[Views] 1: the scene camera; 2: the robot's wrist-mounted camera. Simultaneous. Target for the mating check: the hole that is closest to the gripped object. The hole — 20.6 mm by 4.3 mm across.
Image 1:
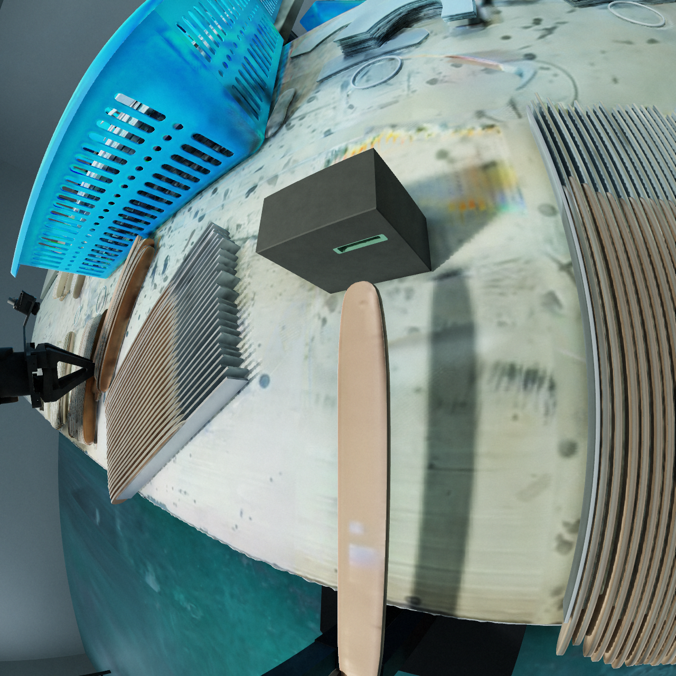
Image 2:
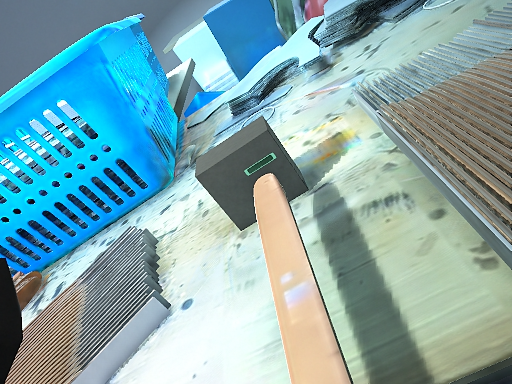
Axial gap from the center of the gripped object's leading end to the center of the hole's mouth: 17.0 mm
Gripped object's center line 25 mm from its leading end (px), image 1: (362,343)
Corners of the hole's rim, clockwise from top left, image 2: (246,169), (270,154), (273,158), (249,174)
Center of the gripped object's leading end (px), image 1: (361,283)

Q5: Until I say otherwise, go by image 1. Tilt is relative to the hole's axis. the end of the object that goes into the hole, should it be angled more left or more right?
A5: right

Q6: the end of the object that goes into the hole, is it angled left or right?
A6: left
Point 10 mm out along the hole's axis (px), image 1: (359,265)
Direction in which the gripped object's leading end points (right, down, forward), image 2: [-0.12, -0.51, 0.85]
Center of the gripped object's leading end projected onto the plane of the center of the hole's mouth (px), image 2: (261,167)
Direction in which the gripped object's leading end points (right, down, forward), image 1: [-0.01, -0.98, 0.21]
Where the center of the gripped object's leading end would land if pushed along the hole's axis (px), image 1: (361,247)

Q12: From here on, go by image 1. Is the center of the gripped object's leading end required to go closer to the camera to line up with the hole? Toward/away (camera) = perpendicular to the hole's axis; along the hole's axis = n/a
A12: Yes

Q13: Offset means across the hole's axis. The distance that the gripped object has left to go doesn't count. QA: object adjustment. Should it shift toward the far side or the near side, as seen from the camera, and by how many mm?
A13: Near side, 2.3 mm
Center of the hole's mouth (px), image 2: (260,164)

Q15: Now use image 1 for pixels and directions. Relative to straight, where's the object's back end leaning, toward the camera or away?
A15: It's leaning away from the camera.
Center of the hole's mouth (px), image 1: (359,244)
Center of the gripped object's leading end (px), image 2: (263,177)
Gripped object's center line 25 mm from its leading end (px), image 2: (269,196)

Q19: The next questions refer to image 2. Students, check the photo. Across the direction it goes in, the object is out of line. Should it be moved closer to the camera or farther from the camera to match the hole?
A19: Closer

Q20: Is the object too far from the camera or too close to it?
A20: Too far from the camera, by 2.4 mm.
